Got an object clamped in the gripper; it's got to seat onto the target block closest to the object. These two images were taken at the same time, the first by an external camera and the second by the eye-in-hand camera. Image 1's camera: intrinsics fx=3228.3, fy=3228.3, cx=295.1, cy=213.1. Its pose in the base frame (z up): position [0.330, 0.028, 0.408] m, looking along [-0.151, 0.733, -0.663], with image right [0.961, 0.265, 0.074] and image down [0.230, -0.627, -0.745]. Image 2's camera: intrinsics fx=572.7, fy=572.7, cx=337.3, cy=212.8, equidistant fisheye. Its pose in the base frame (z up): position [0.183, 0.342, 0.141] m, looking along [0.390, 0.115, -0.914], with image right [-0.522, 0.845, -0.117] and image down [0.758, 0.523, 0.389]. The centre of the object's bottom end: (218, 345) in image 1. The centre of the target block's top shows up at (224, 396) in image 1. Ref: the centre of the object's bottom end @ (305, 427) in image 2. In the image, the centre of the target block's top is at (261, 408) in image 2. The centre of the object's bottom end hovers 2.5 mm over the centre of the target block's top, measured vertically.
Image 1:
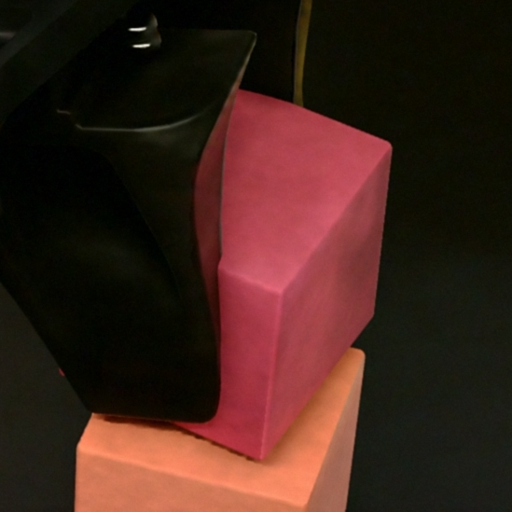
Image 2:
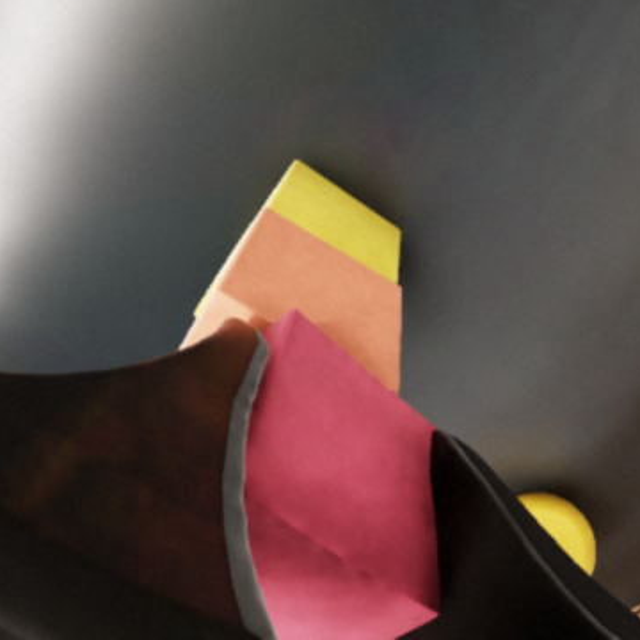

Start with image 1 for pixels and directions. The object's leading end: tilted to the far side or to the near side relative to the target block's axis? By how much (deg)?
0°
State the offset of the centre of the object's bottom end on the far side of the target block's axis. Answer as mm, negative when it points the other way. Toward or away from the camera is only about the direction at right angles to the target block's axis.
8.2
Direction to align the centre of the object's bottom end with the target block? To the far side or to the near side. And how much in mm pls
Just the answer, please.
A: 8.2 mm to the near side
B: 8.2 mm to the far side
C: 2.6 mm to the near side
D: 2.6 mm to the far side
A
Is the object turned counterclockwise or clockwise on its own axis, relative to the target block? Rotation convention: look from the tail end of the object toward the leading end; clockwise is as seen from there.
clockwise
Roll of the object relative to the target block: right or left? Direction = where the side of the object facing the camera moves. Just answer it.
left
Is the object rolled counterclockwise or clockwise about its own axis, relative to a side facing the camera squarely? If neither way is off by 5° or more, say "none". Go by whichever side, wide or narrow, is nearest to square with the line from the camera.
clockwise
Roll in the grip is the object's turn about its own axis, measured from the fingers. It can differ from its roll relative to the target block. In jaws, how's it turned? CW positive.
+12°
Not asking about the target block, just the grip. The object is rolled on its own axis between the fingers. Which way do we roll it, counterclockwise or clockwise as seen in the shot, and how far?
Counterclockwise, 12°
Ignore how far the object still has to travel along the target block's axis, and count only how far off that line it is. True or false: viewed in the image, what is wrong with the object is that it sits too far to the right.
False
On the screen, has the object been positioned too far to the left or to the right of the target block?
It has been positioned too far to the left.
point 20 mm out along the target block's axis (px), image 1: (232, 299)
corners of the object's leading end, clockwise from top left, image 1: (177, 235), (375, 316), (262, 465), (56, 375)
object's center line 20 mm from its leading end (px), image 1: (225, 248)
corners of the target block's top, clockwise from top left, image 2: (215, 287), (402, 394), (298, 497), (141, 414)
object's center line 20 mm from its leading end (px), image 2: (283, 518)
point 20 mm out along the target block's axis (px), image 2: (232, 494)
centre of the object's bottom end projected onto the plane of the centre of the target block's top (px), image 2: (307, 418)
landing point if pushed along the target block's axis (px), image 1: (217, 357)
